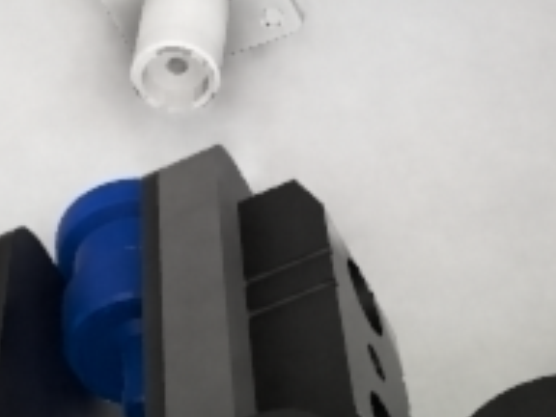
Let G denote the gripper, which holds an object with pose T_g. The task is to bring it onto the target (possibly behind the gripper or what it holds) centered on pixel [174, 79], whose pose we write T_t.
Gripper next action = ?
Swing the object's back end 8° left, pivoting on its leading end. Shift the object 1.2 mm right and 4.5 mm toward the camera. Then push it straight on.
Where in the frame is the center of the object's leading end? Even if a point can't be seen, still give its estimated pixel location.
(136, 237)
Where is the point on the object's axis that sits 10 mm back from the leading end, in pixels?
(140, 314)
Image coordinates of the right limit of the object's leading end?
(216, 243)
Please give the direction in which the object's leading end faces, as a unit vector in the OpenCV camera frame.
[0.02, -0.60, 0.80]
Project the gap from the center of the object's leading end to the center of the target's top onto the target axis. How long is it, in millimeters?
17.8 mm
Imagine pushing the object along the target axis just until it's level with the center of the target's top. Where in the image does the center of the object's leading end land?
(156, 115)
